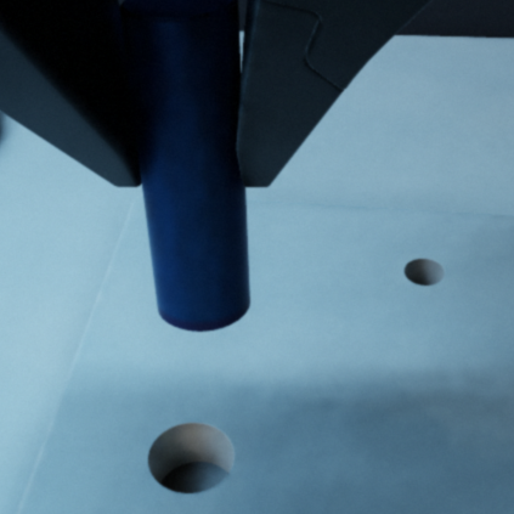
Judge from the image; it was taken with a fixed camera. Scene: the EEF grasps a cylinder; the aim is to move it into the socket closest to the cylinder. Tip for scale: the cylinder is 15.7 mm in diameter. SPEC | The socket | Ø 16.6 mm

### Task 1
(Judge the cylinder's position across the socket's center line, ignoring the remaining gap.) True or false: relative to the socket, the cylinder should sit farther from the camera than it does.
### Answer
False

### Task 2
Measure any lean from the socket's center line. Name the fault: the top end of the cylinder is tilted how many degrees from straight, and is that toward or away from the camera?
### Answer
10 degrees away from the camera

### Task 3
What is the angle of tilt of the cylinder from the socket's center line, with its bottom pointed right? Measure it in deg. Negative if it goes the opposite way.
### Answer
-1

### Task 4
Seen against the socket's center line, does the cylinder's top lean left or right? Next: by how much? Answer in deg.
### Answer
Right, 1°
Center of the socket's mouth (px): (191, 456)
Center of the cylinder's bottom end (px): (203, 305)
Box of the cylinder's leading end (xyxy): [157, 280, 250, 333]
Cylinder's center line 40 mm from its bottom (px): (184, 68)
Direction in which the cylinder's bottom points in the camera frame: [0.06, 0.76, 0.65]
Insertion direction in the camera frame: [0.06, 0.64, 0.77]
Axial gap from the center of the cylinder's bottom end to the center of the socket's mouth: 35.2 mm
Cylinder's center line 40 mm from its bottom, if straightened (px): (181, 90)
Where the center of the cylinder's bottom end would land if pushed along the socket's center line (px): (217, 431)
